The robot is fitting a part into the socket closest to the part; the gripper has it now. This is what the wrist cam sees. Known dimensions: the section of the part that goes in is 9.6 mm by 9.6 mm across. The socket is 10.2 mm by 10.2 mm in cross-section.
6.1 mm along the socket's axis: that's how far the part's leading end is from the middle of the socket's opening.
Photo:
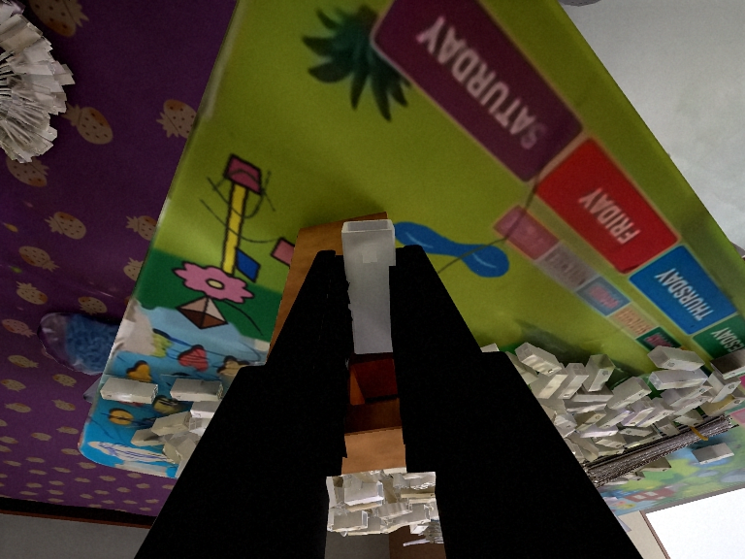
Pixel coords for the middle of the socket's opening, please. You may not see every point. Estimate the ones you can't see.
[373, 380]
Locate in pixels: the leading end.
[374, 341]
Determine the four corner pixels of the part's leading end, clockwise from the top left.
[355, 332], [393, 330], [396, 351], [354, 354]
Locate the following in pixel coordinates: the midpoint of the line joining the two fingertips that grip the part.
[371, 282]
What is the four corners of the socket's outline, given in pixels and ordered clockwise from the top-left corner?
[350, 364], [393, 357], [398, 398], [350, 405]
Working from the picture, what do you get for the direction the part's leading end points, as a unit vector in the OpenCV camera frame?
[0.06, 0.93, 0.37]
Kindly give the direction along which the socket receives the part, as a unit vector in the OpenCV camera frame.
[0.19, 0.75, 0.64]
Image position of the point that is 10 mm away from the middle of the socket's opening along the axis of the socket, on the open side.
[363, 353]
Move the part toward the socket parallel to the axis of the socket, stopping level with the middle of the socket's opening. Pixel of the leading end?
[379, 357]
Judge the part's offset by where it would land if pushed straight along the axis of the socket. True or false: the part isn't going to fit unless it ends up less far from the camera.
True
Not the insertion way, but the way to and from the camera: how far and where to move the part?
5.2 mm closer to the camera
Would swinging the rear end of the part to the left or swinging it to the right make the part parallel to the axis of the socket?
left
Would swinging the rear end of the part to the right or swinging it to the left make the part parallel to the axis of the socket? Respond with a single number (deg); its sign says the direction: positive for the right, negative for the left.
-12
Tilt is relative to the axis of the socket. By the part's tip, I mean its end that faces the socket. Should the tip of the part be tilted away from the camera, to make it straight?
Yes
